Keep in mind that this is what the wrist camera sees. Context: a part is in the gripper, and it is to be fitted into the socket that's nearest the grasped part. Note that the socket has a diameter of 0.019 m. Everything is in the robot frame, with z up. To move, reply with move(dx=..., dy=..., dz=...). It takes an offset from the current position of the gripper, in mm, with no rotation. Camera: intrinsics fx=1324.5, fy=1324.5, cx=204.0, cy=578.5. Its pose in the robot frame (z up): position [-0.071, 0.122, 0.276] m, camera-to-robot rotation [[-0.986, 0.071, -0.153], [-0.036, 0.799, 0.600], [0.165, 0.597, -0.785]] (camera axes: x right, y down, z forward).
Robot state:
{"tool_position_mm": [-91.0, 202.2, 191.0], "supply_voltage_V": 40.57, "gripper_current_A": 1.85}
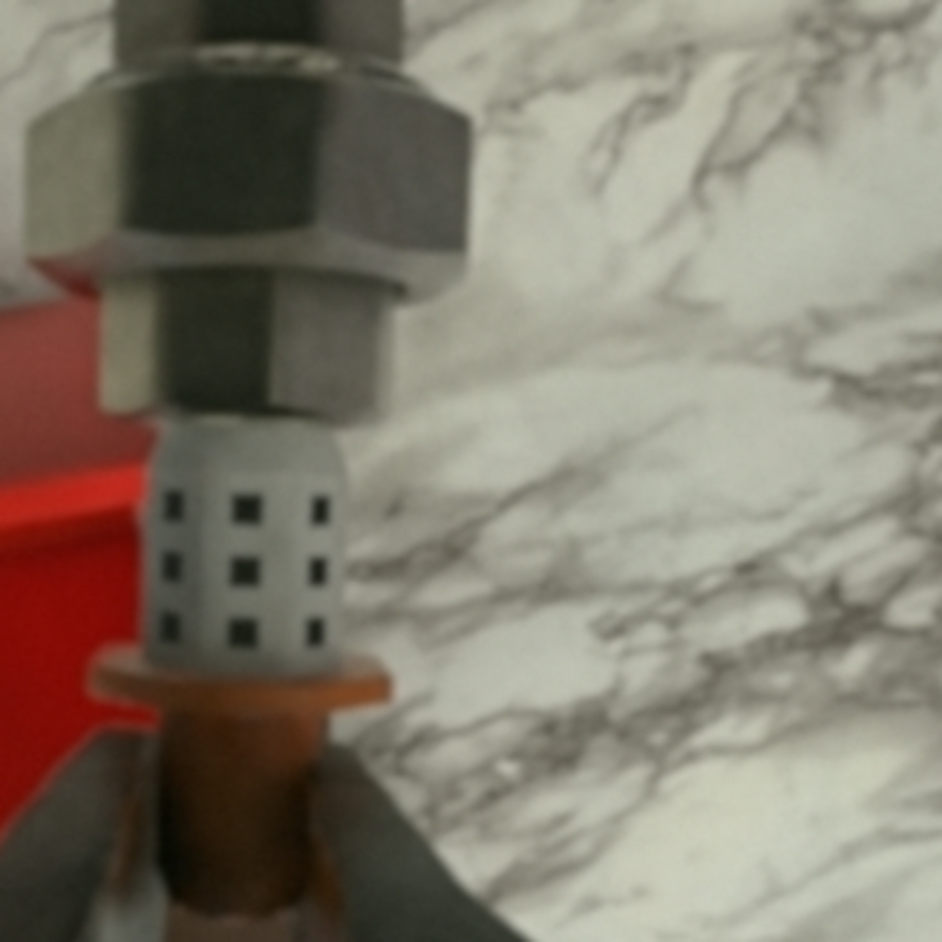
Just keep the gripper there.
move(dx=0.0, dy=0.0, dz=0.0)

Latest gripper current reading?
1.85 A
